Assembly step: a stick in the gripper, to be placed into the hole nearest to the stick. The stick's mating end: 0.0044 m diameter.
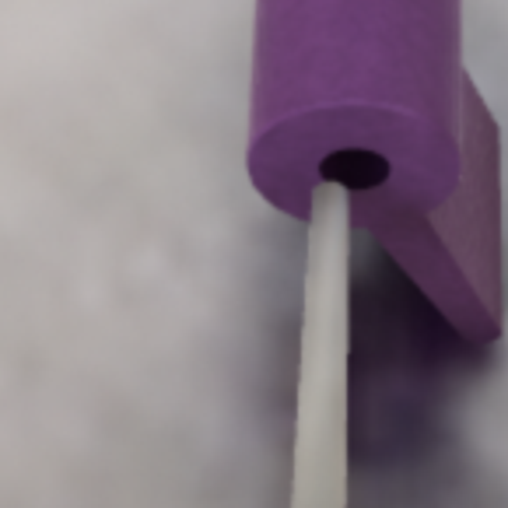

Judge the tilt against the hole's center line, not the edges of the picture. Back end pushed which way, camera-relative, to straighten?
Away from the camera.
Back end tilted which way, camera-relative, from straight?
Toward the camera.
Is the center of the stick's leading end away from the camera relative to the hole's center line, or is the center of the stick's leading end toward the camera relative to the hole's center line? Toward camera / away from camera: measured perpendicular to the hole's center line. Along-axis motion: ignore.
away
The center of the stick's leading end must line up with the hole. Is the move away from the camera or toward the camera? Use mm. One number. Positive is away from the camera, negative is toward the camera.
-2
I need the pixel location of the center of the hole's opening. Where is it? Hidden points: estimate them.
[354, 169]
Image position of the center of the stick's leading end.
[330, 188]
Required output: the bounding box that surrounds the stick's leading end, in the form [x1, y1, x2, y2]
[312, 177, 348, 199]
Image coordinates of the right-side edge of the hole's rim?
[390, 170]
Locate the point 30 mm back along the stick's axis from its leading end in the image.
[321, 442]
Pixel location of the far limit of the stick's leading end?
[330, 200]
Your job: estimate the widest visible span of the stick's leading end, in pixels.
36 px
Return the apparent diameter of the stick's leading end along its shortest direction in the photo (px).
23 px
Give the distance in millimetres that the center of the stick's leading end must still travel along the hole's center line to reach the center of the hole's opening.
1 mm
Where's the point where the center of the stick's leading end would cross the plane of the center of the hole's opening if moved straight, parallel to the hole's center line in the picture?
[330, 179]
